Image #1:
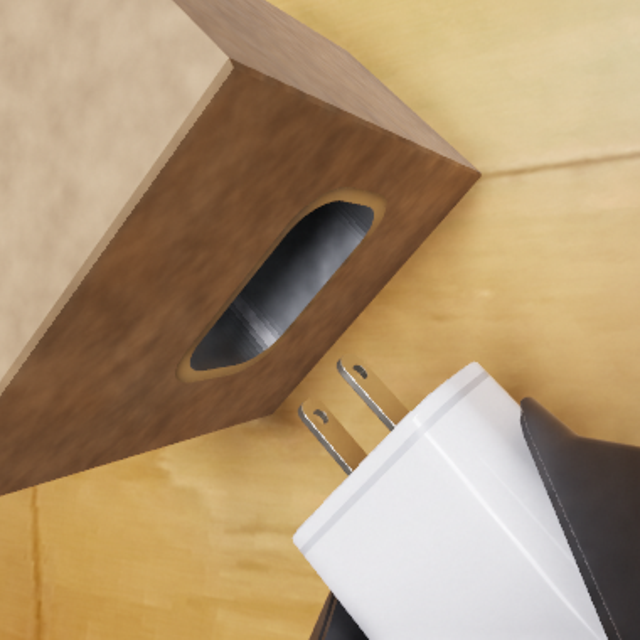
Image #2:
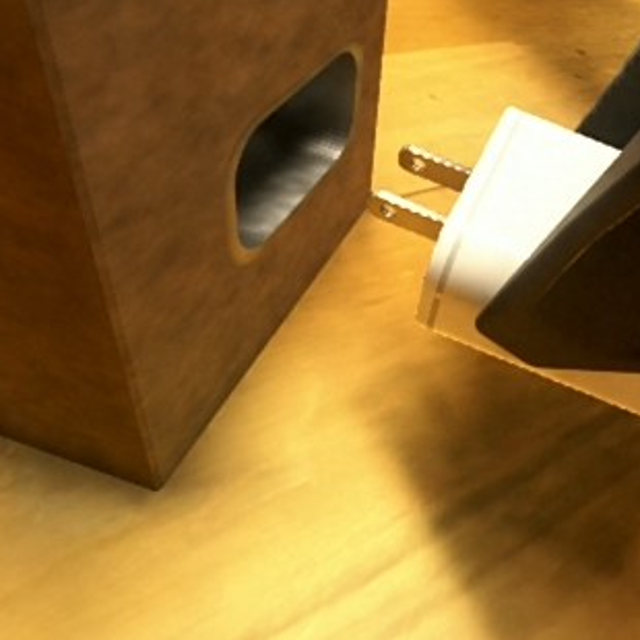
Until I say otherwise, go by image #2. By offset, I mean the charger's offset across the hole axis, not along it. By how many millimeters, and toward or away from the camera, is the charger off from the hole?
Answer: 5 mm toward the camera.

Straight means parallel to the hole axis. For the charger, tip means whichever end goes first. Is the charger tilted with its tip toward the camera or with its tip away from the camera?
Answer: It's tilted 2° with its tip toward the camera.

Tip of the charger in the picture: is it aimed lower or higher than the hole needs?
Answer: higher

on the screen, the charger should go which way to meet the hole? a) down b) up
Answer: b

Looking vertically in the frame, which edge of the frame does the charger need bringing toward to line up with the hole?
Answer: The top edge
